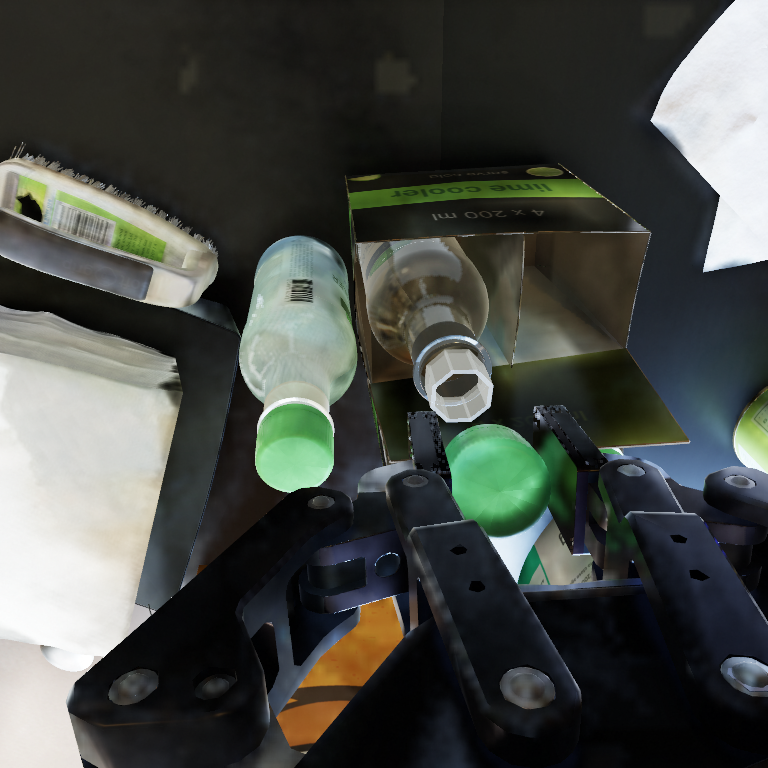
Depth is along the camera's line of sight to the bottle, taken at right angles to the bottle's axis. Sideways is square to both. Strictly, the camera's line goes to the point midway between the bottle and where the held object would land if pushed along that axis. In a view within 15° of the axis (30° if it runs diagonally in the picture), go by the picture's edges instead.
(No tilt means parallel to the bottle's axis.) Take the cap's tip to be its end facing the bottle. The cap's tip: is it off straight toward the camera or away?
Away, by 22°.
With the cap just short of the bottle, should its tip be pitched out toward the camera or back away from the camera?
Out toward the camera
